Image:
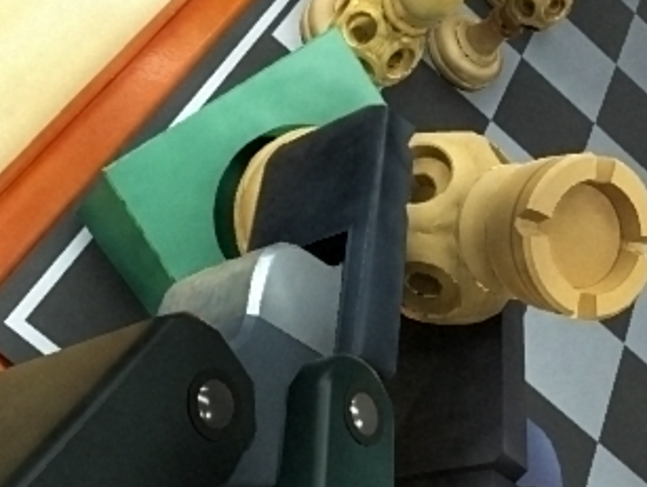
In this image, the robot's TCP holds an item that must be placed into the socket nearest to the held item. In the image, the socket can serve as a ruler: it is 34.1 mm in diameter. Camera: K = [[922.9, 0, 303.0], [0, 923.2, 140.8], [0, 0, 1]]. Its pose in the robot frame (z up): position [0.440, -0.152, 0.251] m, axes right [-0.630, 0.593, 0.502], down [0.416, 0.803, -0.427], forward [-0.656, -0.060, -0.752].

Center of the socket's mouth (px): [302, 213]
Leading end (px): [311, 214]
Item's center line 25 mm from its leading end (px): [376, 217]
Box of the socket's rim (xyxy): [213, 124, 388, 303]
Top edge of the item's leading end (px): [311, 128]
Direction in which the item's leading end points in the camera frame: [-0.38, 0.05, 0.92]
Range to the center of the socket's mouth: 17.7 cm
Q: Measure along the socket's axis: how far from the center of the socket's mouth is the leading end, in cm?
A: Hard to tell from nearly end-on: about 0.20 to 2.10 cm. A side view would settle it.
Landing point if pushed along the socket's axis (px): [297, 212]
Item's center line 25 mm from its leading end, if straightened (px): [344, 217]
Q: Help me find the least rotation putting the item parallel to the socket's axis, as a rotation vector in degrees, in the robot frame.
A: [5, 9, -5]
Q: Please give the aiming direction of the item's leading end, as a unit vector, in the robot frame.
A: [-0.35, -0.24, -0.91]
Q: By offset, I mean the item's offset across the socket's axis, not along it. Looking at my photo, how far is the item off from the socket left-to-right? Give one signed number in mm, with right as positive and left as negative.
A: -0.9 mm
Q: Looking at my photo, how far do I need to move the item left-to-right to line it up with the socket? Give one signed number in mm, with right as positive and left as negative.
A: +0.9 mm
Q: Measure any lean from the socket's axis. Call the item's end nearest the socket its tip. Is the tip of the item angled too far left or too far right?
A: Too far left
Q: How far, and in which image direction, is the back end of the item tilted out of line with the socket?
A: 12° to the right
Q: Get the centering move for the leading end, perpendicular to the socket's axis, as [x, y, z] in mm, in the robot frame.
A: [-0.6, 0.6, 0.2]
